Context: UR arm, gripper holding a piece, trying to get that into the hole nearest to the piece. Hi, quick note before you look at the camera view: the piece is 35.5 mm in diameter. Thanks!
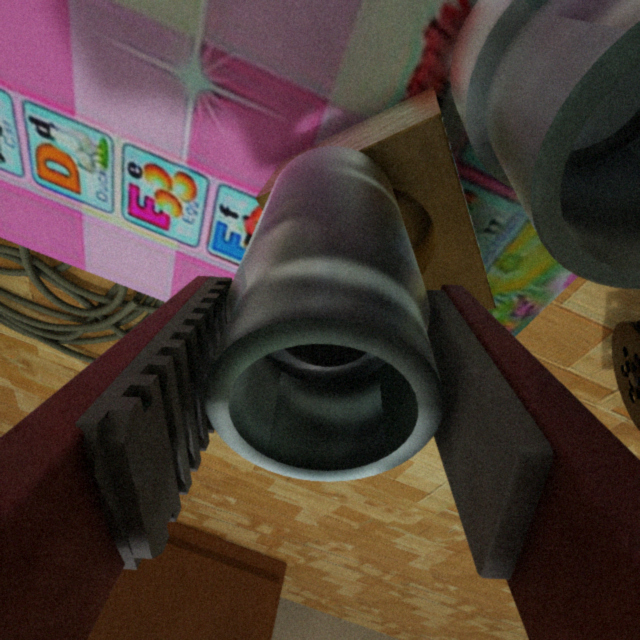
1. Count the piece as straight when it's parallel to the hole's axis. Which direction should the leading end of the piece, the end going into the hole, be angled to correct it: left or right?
right
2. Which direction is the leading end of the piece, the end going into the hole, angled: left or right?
left
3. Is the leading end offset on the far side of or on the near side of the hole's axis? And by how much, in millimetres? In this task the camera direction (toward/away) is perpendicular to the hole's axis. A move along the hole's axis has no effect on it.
Near side, 9 mm
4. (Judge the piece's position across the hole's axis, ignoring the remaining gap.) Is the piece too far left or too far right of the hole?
left
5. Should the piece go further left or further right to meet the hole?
right
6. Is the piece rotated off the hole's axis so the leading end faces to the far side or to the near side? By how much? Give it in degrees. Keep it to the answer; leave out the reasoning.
Far side, 5°
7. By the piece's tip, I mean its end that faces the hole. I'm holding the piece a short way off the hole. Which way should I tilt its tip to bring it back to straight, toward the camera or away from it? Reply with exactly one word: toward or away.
toward
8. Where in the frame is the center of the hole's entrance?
(373, 244)
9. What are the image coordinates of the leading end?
(331, 212)
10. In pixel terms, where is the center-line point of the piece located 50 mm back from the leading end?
(327, 315)
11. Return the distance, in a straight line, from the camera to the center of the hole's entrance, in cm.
12.3 cm
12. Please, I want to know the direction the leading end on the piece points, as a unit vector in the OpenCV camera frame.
[0.04, -0.59, 0.80]
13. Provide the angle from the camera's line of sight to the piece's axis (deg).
21°
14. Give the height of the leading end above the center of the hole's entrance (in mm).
3 mm
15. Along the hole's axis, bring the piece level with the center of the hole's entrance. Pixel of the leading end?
(333, 208)
